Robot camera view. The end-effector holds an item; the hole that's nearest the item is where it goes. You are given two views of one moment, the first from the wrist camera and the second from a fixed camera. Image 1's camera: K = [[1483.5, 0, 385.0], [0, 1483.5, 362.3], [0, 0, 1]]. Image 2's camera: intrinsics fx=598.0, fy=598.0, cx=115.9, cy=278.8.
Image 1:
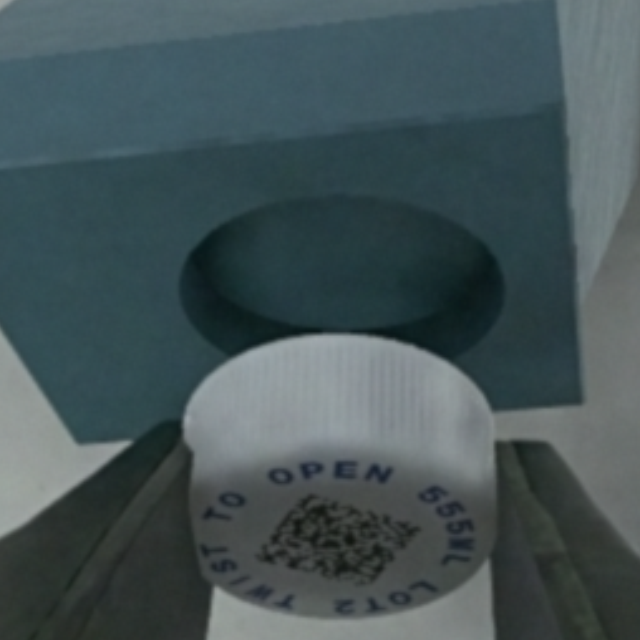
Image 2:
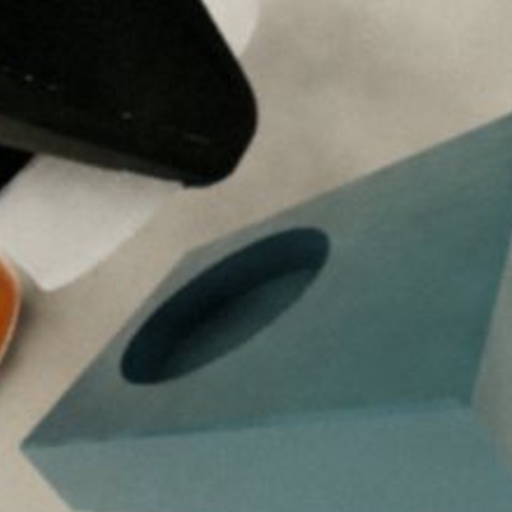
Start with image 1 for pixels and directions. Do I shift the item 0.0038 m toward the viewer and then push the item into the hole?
No. That move goes the wrong way. Swing the item's tail end 8° away from the viewer, pivoting on its leading end. Shift the item 0.0038 m away from the viewer. Then slide it straight in.
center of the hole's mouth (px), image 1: (342, 297)
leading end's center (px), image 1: (339, 434)
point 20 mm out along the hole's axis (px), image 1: (340, 462)
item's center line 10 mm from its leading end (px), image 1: (337, 520)
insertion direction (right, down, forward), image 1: [0.00, -0.84, 0.54]
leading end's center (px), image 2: (123, 209)
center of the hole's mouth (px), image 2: (217, 301)
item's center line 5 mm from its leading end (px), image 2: (97, 181)
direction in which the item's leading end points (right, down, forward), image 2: [0.67, 0.69, 0.26]
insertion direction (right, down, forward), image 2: [0.59, 0.78, 0.20]
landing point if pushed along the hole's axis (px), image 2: (203, 318)
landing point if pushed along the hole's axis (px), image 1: (341, 277)

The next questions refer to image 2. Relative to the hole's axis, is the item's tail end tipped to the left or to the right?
left

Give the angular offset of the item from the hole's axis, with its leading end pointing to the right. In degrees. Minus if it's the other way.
6
